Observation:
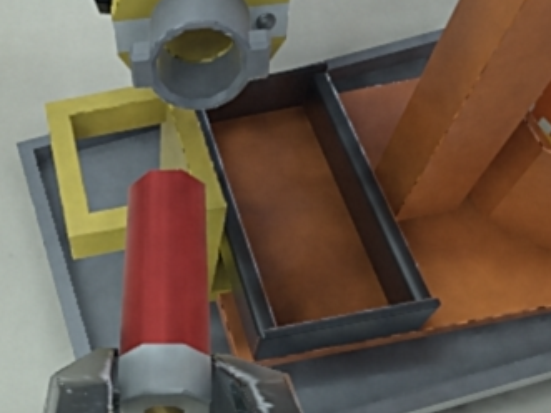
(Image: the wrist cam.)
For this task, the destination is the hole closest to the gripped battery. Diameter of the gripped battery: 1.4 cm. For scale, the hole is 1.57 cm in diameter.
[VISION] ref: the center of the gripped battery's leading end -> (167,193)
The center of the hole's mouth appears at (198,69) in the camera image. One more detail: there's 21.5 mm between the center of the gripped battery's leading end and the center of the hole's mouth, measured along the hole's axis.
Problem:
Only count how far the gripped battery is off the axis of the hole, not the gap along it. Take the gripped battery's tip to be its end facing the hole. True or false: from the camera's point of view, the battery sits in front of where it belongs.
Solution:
False
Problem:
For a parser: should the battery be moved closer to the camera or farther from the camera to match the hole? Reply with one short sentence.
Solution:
It should be moved closer to the camera.
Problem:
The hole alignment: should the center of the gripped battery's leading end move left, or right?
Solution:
Right
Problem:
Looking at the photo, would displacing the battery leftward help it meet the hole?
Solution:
No
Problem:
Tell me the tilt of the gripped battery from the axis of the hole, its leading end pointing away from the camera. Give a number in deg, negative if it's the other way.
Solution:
0.7
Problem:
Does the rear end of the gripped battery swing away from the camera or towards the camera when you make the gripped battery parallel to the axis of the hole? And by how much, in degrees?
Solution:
Away, 0.7°
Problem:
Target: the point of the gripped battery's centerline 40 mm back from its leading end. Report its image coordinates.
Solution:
(164,388)
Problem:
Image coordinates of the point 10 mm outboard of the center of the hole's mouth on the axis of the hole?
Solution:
(198,105)
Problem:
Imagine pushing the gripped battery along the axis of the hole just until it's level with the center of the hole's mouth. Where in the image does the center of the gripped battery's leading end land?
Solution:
(170,112)
